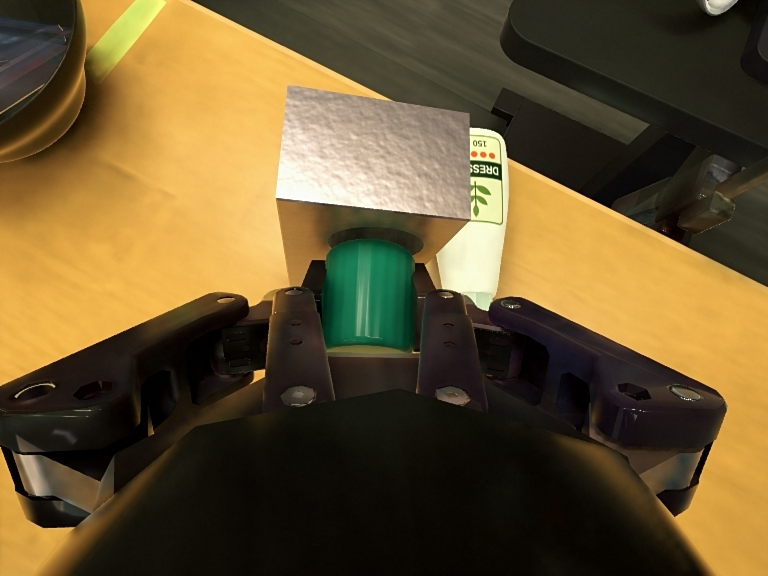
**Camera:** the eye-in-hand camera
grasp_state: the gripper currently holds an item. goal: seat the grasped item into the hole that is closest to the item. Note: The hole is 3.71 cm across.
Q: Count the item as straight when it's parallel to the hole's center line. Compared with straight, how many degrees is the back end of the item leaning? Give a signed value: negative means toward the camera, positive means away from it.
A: -9°

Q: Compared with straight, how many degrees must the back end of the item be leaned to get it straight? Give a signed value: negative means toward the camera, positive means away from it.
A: +9°

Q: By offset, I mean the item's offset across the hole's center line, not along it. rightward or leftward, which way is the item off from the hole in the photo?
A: leftward

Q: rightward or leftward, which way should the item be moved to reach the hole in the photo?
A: rightward
